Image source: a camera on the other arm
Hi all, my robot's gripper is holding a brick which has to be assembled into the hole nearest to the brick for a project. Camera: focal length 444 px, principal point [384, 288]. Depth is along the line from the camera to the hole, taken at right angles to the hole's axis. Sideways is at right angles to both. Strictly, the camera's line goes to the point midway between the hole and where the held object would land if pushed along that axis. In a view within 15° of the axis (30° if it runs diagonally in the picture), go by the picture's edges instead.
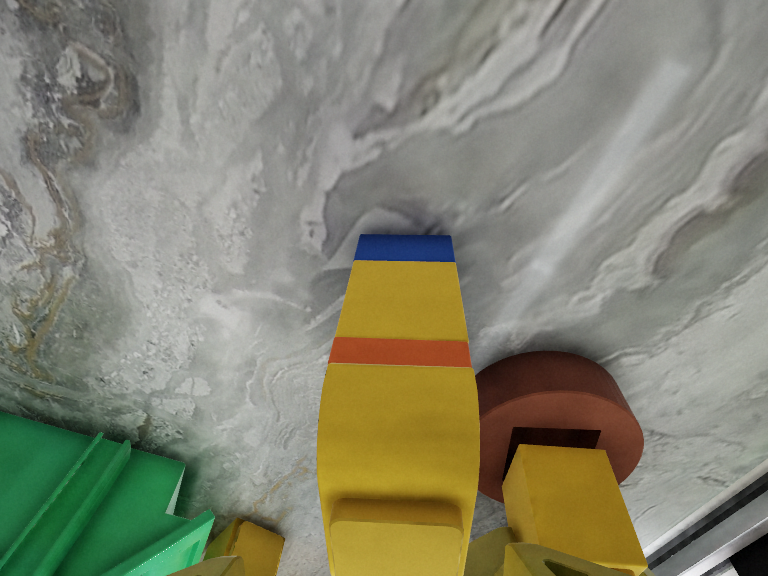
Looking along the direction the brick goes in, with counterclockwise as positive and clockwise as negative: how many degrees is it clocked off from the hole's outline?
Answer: -3°

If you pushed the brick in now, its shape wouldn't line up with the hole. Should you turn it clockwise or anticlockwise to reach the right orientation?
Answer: Turn it anticlockwise.

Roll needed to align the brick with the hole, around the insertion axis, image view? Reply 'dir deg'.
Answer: ccw 3

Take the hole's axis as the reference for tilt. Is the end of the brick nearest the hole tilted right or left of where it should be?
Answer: right

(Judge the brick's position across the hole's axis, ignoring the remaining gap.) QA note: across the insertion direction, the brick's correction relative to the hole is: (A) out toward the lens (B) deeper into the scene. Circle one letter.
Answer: A

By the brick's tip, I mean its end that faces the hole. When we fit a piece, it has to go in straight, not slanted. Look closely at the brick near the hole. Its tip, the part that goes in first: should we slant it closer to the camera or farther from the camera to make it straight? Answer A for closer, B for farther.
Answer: B

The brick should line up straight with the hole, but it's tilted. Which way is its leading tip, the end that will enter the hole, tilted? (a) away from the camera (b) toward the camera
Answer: b

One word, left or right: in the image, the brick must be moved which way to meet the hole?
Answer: right

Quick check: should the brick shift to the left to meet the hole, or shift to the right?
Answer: It should shift to the right.

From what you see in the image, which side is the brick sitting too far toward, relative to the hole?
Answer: The left
